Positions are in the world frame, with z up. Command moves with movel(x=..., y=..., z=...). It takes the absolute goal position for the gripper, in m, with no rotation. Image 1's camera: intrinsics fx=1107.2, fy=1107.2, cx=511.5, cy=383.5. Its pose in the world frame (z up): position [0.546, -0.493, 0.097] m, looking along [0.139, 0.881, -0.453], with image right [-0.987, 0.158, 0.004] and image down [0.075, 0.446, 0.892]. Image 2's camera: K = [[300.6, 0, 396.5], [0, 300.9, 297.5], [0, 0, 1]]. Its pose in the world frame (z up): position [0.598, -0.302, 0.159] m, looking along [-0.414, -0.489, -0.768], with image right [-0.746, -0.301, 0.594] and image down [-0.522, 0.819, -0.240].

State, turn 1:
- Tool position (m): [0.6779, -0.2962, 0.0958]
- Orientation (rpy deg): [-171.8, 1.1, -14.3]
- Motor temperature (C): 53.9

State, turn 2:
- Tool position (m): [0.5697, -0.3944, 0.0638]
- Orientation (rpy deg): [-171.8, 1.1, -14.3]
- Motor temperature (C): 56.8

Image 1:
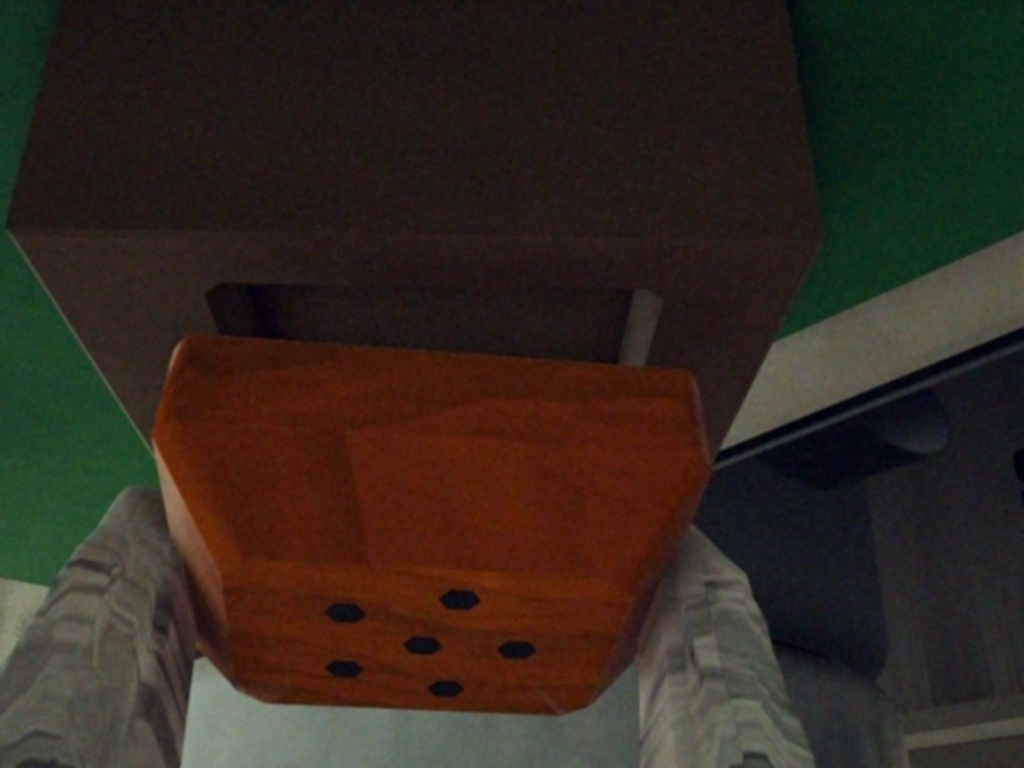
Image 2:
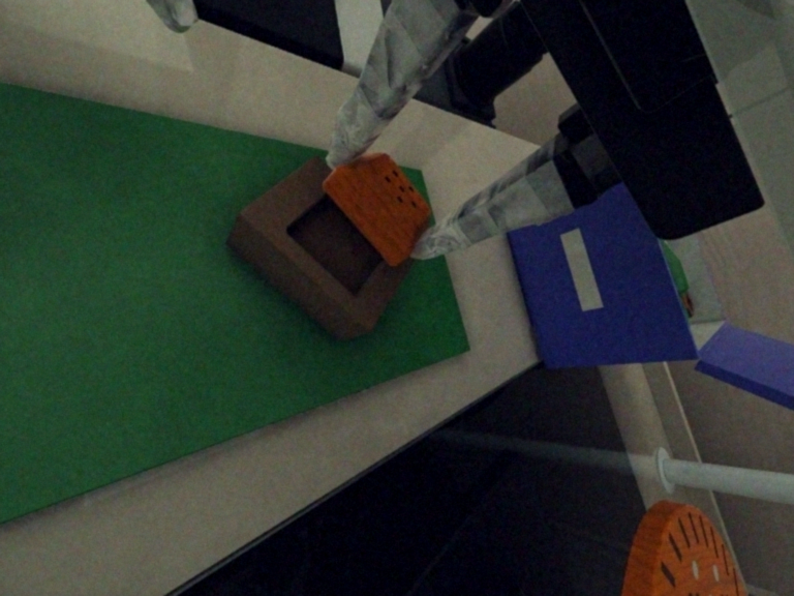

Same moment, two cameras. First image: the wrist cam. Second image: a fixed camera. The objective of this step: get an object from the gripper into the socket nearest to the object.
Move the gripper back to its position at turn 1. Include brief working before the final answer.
Now at [0.5697, -0.3944, 0.0638]
Move by [0.1082, 0.0982, 0.0320]
x: 0.5697 + 0.1082 = 0.6779
y: -0.3944 + 0.0982 = -0.2962
z: 0.0638 + 0.0320 = 0.0958
Final answer: movel(x=0.6779, y=-0.2962, z=0.0958)
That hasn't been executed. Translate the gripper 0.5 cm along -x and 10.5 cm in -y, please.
movel(x=0.5647, y=-0.4994, z=0.0638)
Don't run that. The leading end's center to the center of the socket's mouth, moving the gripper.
movel(x=0.5716, y=-0.3840, z=0.0484)
